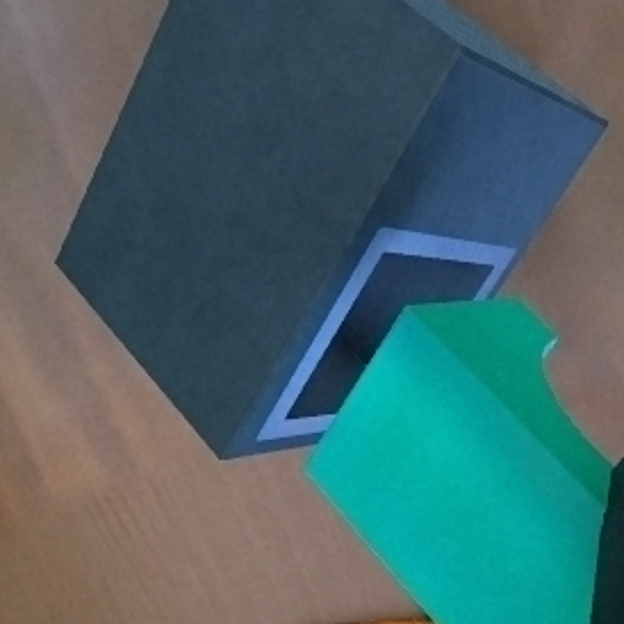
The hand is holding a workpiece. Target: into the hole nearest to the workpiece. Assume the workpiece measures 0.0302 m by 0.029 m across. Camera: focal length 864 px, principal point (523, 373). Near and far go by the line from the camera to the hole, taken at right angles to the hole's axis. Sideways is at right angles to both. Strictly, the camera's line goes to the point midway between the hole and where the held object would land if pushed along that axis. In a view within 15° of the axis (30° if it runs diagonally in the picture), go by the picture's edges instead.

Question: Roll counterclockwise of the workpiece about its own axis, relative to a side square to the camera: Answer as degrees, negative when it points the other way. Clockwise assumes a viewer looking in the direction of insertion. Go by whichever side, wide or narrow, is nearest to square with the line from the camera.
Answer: +31
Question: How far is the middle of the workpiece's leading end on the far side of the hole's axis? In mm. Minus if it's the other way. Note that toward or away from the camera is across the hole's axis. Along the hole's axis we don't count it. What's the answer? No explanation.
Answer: -24.8
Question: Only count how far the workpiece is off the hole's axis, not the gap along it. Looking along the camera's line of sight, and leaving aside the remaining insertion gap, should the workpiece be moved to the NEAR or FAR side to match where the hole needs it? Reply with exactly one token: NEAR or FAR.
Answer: FAR
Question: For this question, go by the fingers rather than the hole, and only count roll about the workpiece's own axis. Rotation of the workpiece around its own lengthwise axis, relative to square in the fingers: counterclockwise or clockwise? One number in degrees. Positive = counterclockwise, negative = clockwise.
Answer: +2
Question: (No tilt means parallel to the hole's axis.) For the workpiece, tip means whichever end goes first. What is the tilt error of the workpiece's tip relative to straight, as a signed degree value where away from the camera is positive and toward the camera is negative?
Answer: -3°
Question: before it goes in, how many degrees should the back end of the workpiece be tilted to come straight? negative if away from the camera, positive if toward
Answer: +3°
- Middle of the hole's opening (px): (395, 338)
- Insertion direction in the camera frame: [-0.69, -0.64, 0.35]
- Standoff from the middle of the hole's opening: 20.0 mm
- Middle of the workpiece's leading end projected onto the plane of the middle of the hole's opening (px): (332, 296)
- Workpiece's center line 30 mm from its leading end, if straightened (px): (553, 516)
